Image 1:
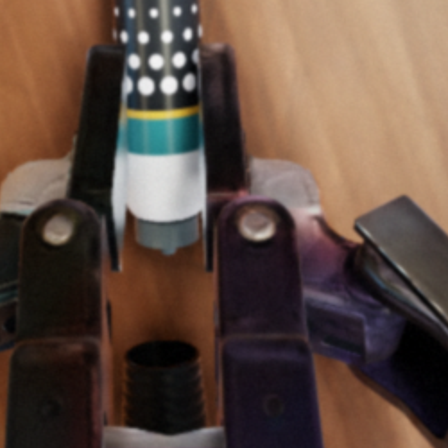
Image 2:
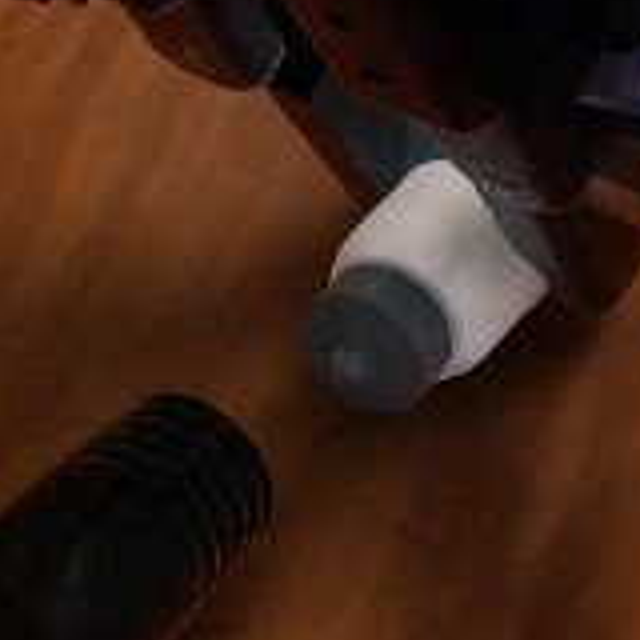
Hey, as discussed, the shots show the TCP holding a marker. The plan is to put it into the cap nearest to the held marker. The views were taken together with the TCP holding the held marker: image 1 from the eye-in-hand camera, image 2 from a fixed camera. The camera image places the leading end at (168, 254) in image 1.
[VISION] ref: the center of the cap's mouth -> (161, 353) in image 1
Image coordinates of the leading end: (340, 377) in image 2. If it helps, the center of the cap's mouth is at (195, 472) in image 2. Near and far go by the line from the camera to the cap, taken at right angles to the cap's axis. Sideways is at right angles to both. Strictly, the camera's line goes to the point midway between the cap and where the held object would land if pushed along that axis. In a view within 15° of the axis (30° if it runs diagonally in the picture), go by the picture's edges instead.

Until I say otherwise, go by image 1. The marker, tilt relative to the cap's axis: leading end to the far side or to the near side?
far side
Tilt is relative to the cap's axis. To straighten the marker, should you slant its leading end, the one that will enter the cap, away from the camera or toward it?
toward
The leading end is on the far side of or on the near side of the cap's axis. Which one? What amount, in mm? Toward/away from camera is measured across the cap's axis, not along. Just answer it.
far side, 0.8 mm
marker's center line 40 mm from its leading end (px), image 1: (158, 57)
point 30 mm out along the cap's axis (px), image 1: (153, 207)
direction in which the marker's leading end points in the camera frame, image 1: [0.05, 0.98, 0.19]
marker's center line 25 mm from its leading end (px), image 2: (481, 227)
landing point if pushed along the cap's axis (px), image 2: (219, 491)
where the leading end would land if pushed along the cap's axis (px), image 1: (173, 351)
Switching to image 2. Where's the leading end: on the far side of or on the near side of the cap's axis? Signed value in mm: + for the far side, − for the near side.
-0.5
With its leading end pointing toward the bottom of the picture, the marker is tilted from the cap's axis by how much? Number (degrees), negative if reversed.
3
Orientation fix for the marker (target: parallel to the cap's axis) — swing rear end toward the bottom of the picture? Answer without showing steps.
yes
